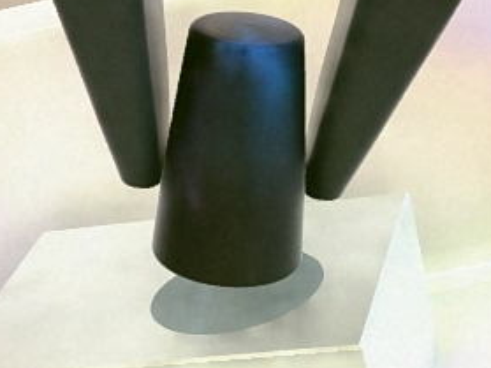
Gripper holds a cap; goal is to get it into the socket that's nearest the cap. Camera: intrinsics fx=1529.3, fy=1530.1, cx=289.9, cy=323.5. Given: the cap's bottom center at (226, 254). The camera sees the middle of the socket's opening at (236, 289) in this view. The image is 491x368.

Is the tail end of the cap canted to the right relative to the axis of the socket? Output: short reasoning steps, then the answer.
Bottom at (226, 254)
30 mm back along its center line: (244, 66)
If it were straight, that would be at (179, 68)
The difference has a component of 63.0 px to the right
At about 7.01 px/mm, that's 63.0 / 7.01 = 9.0 mm
Its tail end leans asin(9.0 / 30) = 17° that way, so its bottom points to the left
Answer: yes

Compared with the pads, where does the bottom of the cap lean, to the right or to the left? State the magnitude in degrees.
right, 1 degree

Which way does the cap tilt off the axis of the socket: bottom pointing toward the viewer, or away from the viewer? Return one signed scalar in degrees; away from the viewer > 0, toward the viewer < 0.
3
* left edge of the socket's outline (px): (150, 311)
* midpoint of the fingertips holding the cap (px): (232, 171)
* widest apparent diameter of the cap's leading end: 150 px
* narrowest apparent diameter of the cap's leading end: 67 px
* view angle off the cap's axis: 64 degrees
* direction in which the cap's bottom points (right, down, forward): [-0.10, 0.87, 0.48]
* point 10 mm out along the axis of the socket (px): (222, 231)
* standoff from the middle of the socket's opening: 6.2 mm
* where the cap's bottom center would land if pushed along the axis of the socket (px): (235, 290)
